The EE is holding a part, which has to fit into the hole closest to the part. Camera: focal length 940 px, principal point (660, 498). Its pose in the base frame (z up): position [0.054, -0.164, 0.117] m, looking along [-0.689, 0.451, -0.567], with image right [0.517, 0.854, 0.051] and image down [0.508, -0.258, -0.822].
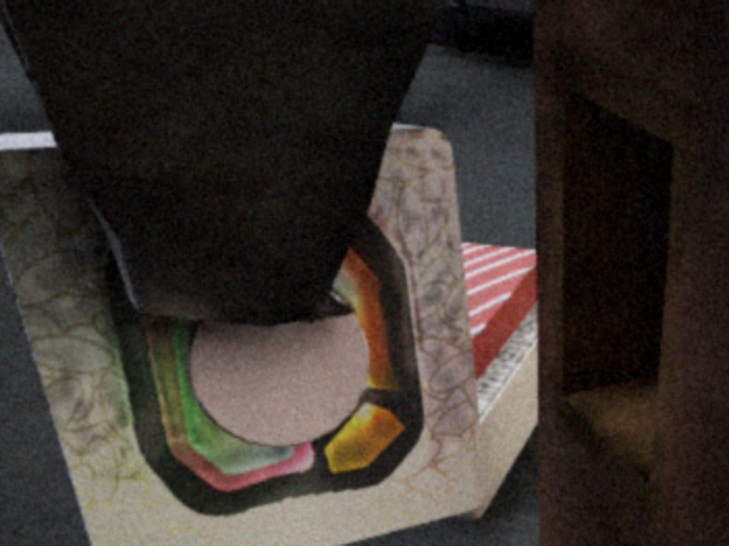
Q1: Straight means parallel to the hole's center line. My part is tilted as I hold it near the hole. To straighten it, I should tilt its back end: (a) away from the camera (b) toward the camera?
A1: a
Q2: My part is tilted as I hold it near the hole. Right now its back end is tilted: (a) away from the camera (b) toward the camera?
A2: b
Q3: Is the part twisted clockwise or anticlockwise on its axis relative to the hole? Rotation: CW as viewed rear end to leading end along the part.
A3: anticlockwise
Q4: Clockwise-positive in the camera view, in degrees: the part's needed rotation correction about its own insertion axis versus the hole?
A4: 12°
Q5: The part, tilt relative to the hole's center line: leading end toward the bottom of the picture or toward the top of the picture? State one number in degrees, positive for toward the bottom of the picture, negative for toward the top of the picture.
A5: +1
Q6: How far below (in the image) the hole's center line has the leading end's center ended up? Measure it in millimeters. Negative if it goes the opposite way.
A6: -1.4
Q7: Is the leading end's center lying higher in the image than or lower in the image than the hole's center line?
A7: higher
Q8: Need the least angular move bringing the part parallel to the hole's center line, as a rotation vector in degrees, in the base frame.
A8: [2, 0, -2]
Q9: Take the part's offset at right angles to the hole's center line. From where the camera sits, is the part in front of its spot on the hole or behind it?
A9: behind
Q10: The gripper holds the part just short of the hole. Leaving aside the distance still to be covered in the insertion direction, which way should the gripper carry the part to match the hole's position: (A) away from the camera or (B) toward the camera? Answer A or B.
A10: B
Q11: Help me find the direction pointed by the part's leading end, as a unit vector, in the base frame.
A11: [-0.03, 1.00, -0.04]
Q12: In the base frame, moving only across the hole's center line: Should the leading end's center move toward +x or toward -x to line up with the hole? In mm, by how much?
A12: 1.7 mm +x
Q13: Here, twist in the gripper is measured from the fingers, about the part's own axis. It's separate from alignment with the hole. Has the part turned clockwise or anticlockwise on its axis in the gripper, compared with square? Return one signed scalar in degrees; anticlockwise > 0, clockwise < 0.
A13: +6
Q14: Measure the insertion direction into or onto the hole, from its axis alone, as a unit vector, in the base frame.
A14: [0.00, 1.00, 0.00]
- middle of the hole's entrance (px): (608, 293)
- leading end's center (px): (431, 311)
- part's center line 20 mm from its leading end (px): (239, 340)
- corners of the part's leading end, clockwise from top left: (375, 119), (450, 127), (488, 504), (418, 445)
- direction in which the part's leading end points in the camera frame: [0.83, -0.24, 0.49]
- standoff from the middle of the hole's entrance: 21.2 mm
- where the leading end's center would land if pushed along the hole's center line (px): (602, 282)
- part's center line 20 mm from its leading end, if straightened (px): (239, 345)
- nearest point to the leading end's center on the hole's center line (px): (437, 324)
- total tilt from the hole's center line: 3°
